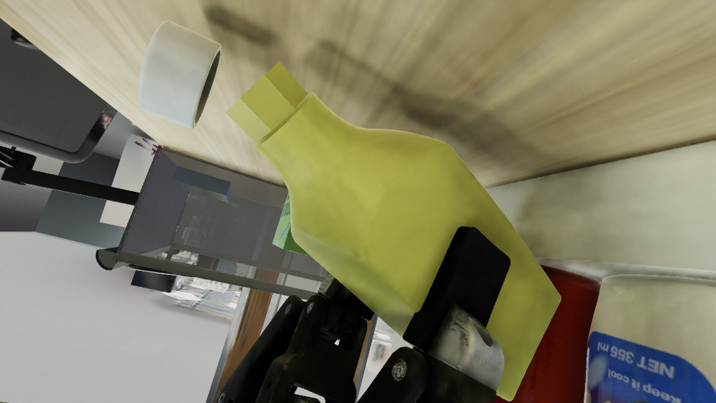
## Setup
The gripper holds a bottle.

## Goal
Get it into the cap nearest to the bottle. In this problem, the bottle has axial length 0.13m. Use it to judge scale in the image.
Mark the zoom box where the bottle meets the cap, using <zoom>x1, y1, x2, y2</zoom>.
<zoom>110, 0, 450, 340</zoom>
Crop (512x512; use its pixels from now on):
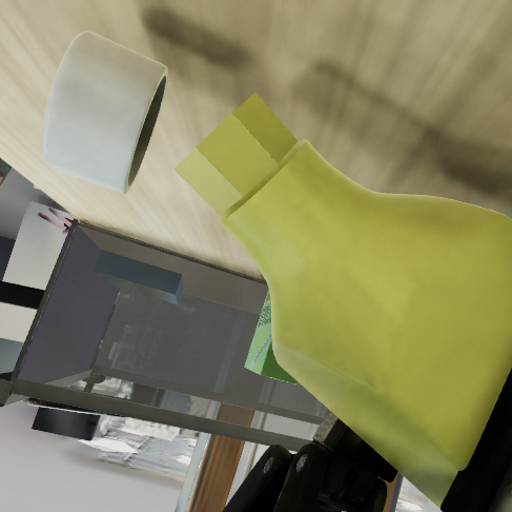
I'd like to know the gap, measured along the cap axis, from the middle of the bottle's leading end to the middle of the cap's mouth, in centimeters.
1.2 cm
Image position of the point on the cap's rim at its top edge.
(164, 74)
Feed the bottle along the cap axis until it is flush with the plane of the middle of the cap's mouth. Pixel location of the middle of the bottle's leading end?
(148, 102)
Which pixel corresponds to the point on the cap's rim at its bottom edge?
(128, 186)
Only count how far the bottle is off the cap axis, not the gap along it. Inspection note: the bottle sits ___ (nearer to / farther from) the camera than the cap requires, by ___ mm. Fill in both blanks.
Nearer to, 12 mm
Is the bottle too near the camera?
Yes
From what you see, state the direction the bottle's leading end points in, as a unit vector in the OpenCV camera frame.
[-0.64, -0.67, -0.38]
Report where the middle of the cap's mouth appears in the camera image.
(146, 131)
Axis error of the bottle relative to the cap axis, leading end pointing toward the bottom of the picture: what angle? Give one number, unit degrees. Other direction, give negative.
-25
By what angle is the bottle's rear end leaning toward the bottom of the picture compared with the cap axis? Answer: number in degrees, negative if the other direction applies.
25
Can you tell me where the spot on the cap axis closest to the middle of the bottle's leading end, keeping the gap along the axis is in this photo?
(205, 155)
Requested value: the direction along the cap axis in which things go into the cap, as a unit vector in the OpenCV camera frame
[-0.88, -0.30, -0.37]
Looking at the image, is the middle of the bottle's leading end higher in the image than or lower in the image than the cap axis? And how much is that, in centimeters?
higher, 0.5 cm
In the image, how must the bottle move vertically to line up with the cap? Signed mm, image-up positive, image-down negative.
-5 mm
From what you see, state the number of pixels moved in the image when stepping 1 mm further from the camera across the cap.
0.5
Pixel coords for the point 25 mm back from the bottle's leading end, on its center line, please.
(306, 227)
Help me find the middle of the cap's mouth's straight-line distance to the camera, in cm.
12.0 cm
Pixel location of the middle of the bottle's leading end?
(214, 130)
